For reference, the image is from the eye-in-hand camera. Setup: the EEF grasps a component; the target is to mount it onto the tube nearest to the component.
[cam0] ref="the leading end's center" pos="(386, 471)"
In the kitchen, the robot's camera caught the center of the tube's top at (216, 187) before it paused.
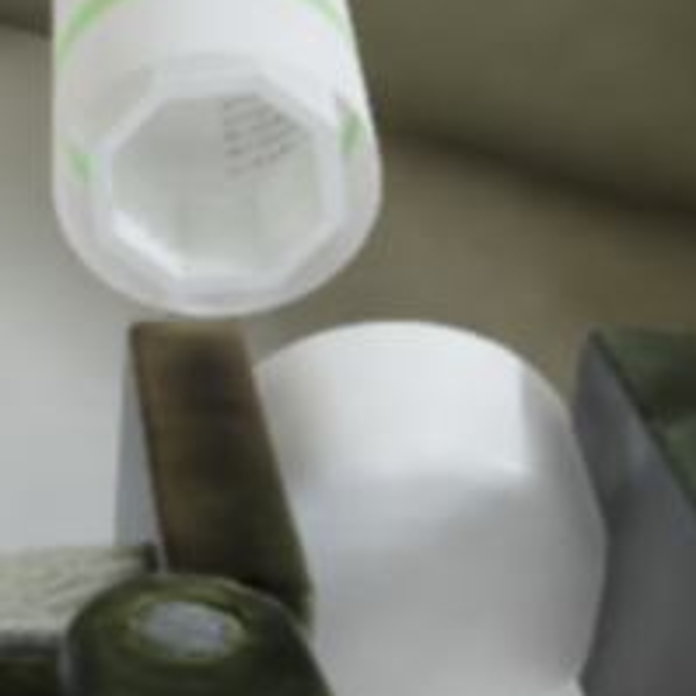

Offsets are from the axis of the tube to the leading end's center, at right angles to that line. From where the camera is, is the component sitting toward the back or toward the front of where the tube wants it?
back

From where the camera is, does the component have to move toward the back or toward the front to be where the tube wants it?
front

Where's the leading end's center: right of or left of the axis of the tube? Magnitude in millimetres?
Right, 8.2 mm

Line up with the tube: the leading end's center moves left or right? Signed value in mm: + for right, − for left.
-8.2

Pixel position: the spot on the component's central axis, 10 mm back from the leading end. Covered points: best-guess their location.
(407, 568)

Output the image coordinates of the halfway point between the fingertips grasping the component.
(390, 465)

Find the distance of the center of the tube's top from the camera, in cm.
19.5 cm

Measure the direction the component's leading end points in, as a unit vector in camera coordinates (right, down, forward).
[0.05, -0.49, 0.87]

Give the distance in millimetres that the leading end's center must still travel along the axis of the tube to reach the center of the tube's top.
26.7 mm

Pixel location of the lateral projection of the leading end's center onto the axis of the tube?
(245, 402)

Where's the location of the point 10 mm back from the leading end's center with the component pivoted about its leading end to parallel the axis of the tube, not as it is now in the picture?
(406, 570)

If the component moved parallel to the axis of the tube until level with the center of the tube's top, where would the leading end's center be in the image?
(341, 251)

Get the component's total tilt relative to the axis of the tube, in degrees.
1°
